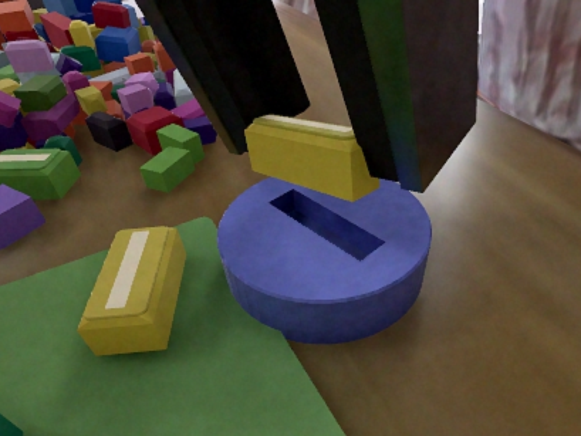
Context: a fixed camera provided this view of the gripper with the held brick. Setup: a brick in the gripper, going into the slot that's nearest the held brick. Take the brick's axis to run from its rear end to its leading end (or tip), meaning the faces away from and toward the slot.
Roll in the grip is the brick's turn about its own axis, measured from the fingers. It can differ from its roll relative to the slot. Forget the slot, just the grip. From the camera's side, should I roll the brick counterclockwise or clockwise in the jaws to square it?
counterclockwise
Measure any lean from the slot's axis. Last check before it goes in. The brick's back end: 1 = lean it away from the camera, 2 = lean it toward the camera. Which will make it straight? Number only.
2
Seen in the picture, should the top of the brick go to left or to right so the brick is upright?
right
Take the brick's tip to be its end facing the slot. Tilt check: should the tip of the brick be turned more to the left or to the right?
left
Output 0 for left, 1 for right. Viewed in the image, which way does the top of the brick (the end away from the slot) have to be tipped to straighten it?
1
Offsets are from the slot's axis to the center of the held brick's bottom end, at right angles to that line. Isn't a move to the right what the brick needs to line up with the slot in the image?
Yes
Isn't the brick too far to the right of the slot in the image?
No
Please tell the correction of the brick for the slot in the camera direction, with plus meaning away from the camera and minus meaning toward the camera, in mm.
+5 mm
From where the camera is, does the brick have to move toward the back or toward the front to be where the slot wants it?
back
